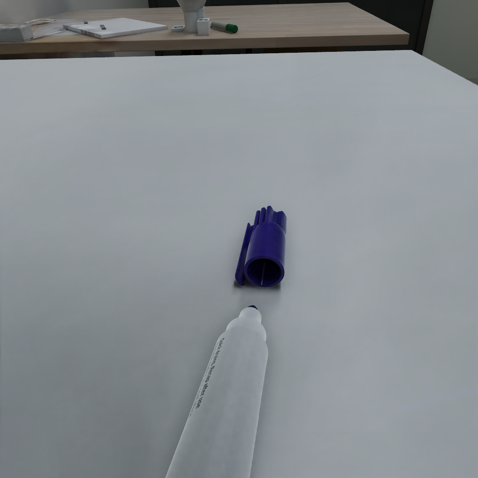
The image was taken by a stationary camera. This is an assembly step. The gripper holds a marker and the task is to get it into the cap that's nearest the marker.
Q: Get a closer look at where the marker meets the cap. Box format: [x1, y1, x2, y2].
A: [200, 200, 370, 370]
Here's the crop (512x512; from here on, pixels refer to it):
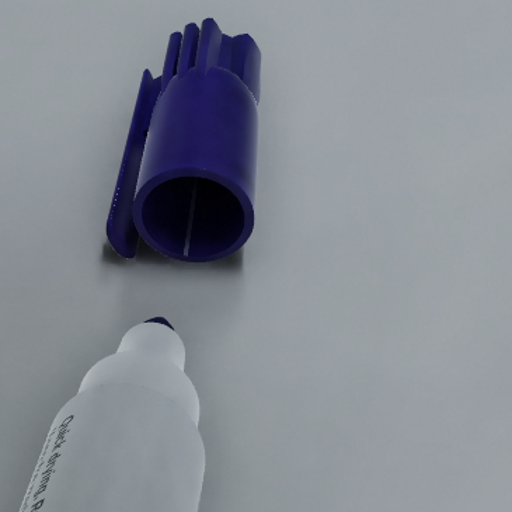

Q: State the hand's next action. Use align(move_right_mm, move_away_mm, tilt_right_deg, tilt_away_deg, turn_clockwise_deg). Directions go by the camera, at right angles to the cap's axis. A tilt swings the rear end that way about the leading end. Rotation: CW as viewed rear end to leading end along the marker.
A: align(2.2, -0.9, 3, 18, 0)
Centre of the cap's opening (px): [193, 217]
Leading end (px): [160, 322]
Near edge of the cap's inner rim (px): [198, 176]
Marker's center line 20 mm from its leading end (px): [137, 409]
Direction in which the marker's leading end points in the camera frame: [0.15, -0.28, 0.95]
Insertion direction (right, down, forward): [0.13, -0.57, 0.81]
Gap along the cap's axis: 18.7 mm
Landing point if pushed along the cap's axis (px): [175, 220]
